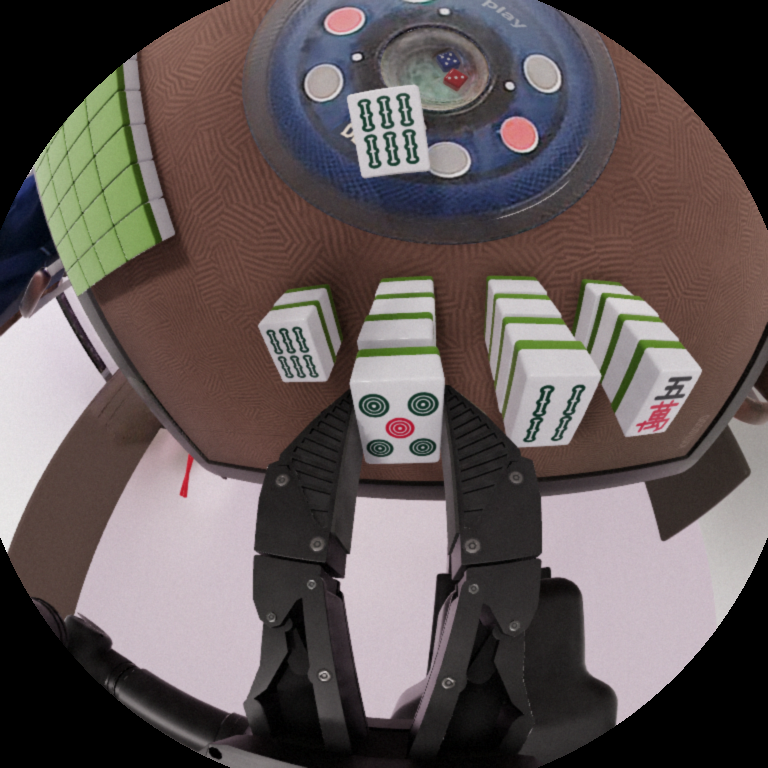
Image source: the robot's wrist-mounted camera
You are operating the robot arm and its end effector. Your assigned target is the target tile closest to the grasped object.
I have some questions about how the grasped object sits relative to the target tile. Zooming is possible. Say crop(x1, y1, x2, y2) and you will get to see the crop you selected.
crop(330, 310, 480, 460)
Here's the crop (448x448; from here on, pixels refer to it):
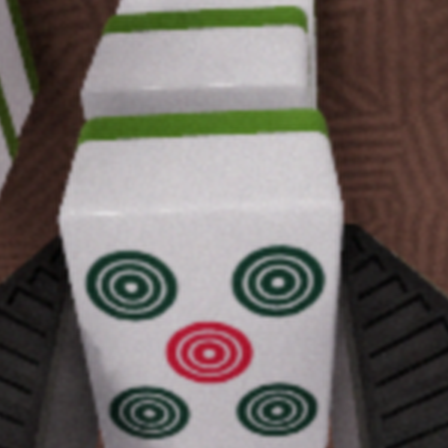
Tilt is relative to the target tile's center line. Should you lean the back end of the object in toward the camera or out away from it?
away
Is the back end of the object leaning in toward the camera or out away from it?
toward
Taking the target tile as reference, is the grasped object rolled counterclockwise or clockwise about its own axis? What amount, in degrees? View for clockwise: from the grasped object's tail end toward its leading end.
2° clockwise
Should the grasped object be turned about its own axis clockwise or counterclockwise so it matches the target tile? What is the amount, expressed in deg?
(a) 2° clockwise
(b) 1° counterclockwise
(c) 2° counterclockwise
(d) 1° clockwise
c
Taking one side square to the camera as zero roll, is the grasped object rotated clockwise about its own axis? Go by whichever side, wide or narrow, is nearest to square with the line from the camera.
No
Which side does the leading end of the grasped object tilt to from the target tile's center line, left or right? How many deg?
4° left
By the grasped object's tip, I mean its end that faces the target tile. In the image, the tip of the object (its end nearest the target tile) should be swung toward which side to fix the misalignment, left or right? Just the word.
right
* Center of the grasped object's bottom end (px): (210, 243)
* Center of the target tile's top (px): (205, 206)
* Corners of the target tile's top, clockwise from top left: (75, 89), (307, 81), (313, 304), (126, 303)
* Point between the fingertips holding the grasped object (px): (211, 292)
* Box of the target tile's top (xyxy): [75, 81, 313, 304]
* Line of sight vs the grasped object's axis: 38°
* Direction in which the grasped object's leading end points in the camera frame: [0.06, -0.59, 0.81]
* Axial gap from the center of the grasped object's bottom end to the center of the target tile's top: 9.0 mm
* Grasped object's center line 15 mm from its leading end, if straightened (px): (201, 313)
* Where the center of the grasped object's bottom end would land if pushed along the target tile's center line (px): (215, 206)
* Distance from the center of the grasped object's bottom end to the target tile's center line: 1.7 mm
